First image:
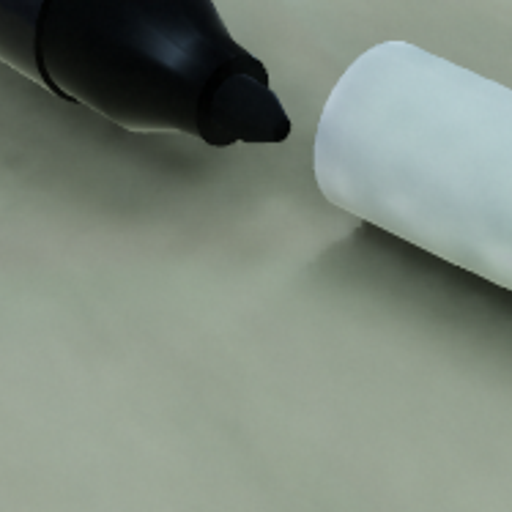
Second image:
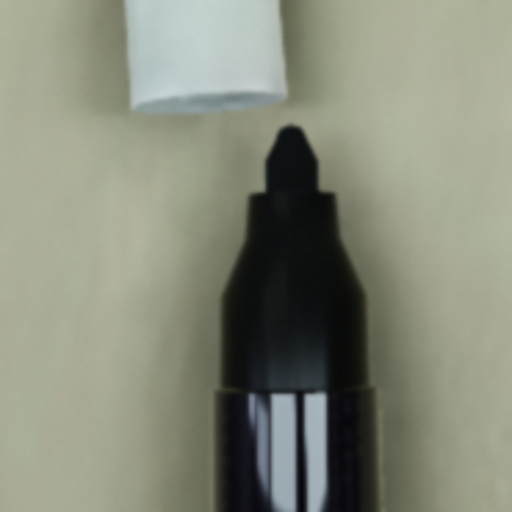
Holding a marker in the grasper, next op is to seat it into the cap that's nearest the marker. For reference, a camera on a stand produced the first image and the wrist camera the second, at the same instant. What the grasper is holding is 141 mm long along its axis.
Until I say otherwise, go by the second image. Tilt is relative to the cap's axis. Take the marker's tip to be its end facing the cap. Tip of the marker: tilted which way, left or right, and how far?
4° to the right
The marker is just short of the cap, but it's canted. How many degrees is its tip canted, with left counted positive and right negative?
-4°
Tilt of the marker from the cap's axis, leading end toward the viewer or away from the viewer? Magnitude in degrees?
away, 1°
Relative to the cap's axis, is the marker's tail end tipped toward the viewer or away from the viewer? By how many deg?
toward, 1°
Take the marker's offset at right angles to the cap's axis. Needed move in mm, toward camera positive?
-2.4 mm
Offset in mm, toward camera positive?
2.4 mm
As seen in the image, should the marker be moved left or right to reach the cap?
Left
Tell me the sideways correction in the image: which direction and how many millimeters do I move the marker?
Left, 7.3 mm
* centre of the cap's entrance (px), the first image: (373, 125)
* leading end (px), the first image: (285, 132)
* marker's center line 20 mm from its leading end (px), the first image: (127, 39)
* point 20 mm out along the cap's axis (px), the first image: (204, 46)
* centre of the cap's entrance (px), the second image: (209, 103)
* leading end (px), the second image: (290, 124)
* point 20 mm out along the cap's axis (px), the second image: (224, 321)
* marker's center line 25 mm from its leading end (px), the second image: (295, 407)
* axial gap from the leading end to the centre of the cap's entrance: 2.8 mm
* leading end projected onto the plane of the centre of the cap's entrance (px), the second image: (288, 94)
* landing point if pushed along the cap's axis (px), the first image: (310, 144)
